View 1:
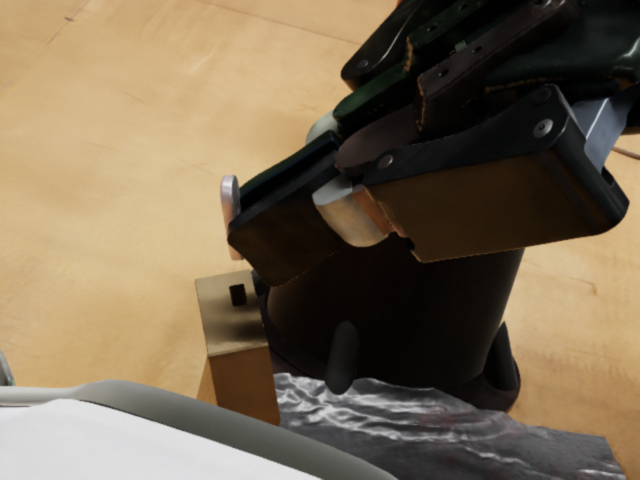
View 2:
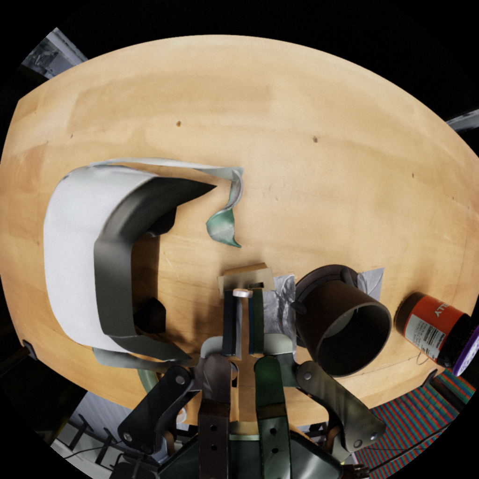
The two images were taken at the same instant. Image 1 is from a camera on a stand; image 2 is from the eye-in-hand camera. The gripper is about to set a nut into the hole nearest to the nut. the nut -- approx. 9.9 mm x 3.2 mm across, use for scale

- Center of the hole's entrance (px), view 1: (238,295)
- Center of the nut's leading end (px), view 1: (240,256)
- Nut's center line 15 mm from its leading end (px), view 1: (232,208)
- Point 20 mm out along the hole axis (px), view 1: (227,233)
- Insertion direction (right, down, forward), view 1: [0.12, 0.85, 0.51]
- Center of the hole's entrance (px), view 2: (256,286)
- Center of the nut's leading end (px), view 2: (244,291)
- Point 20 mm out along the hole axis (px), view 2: (255,286)
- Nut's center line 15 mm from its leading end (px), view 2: (243,293)
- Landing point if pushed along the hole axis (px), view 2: (246,290)
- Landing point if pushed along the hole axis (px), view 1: (248,307)
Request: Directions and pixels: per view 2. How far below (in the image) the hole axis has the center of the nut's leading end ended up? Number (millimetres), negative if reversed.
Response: 3
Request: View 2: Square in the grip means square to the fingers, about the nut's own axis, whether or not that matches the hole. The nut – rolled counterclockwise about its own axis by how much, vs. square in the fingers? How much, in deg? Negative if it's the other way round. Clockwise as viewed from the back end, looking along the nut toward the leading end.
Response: -10.2
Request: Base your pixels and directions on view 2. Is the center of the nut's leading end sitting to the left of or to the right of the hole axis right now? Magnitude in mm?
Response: 7 mm left
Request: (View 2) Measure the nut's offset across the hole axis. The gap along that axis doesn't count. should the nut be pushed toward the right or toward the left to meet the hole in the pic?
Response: toward the right
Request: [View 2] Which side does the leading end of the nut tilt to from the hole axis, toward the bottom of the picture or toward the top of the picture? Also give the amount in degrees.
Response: 0.4° up
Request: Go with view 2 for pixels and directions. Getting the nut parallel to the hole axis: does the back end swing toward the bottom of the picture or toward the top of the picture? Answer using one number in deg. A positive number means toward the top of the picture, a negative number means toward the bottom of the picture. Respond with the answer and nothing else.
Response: 0.4
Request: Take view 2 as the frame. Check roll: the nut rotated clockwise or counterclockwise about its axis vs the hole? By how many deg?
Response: 16.2° clockwise
